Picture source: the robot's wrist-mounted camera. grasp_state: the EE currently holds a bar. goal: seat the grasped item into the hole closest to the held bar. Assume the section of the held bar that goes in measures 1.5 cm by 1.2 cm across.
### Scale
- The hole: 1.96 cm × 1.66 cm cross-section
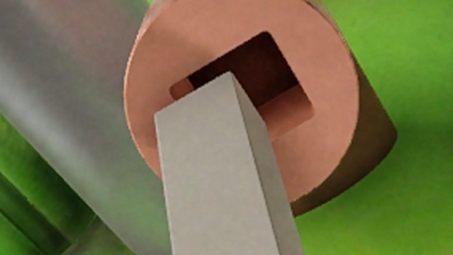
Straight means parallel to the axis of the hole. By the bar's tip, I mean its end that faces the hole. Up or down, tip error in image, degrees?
Up 12°
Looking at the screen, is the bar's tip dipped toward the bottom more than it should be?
No
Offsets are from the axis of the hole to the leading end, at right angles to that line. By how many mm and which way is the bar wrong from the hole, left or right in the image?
5.7 mm left
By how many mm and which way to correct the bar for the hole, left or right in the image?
5.7 mm right
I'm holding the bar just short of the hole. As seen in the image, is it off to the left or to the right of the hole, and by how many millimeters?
To the left, 5.7 mm
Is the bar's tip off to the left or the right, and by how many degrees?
The left, 5°
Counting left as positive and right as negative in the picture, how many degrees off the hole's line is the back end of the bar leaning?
-5°
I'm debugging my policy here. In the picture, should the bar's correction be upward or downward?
Upward
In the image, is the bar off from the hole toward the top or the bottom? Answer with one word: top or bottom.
bottom
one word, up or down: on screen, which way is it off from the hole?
down
